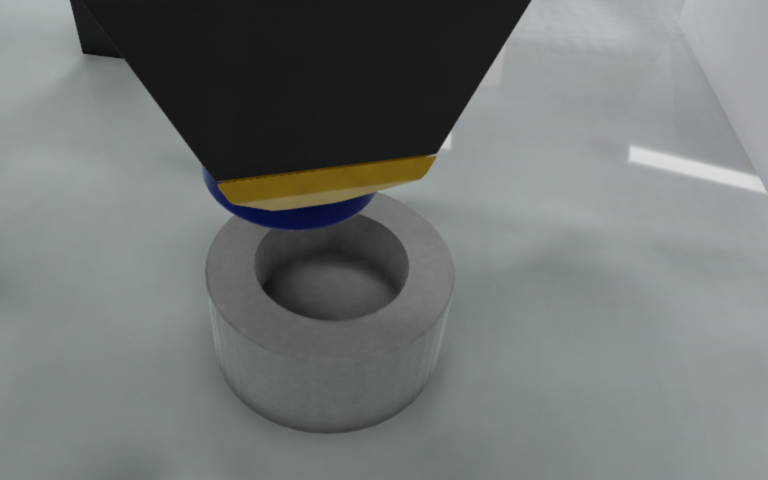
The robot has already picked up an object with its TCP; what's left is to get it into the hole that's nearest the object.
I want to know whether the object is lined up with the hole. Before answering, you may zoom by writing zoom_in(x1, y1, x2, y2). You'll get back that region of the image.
zoom_in(90, 30, 460, 400)
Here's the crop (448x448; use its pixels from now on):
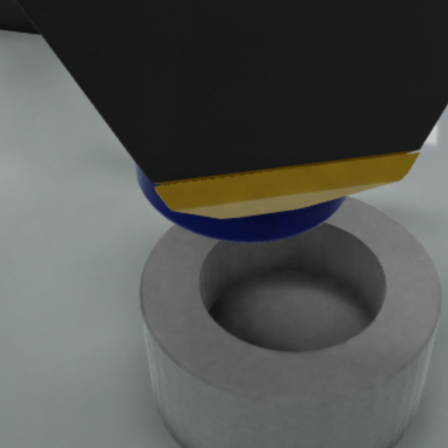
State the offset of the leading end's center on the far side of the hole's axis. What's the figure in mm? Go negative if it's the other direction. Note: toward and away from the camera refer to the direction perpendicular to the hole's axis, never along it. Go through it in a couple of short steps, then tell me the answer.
Leading end at x=245, y=175, hole at x=293, y=279
Gap along the axis ≈ 33.0 mm
Pushed straight in, it lands at x=246, y=285
Its miss has a component of 7.3 px to the near side
Scale that way ≈ 3.02 px/mm
Offset = 7.3 / 3.02 = 2.4 mm
Final answer: -2.4
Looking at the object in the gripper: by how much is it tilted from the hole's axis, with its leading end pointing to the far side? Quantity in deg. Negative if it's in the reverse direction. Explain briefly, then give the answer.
Leading end at x=245, y=175
10 mm back along its center line: x=247, y=136
If it were straight, that would be at x=245, y=135
The difference has a component of 0.5 px to the near side
At about 2.95 px/mm, that's 0.5 / 2.95 = 0.2 mm
Its tail end leans asin(0.2 / 10) = 1° that way, so its leading end points to the far side
Final answer: +1
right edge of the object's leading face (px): x=349, y=181
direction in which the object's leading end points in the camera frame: [-0.13, 0.71, 0.69]
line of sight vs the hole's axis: 45°
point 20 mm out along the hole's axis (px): x=296, y=216
